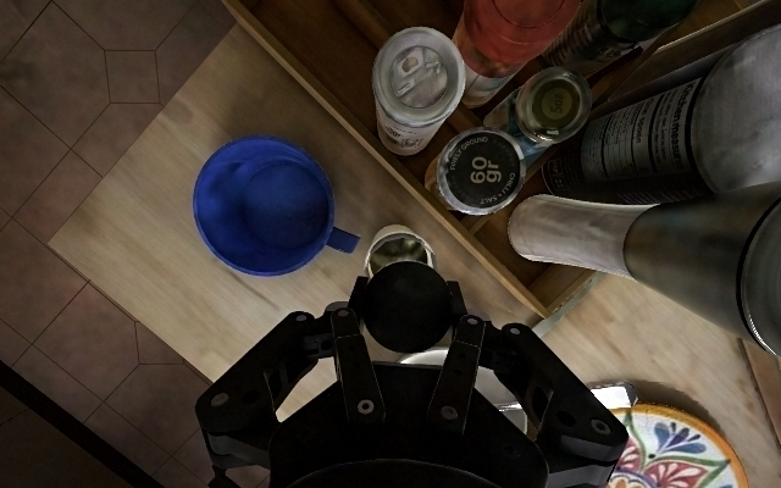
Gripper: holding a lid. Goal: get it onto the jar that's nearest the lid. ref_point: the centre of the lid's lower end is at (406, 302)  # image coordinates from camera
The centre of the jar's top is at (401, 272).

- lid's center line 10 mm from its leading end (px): (407, 305)
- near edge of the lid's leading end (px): (397, 260)

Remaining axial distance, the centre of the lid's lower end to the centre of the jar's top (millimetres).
Unclear from nearly end-on: roughly 0 to 20 mm. A look from the side would help.

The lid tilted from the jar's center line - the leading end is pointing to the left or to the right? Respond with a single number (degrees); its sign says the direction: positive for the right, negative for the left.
2

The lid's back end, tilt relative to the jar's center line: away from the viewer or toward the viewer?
toward

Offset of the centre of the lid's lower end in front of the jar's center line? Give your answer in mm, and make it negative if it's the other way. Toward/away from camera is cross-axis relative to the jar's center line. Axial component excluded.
-16.9

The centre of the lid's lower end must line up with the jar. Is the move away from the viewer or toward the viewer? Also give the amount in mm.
16.9 mm toward
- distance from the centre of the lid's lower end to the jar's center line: 17.0 mm
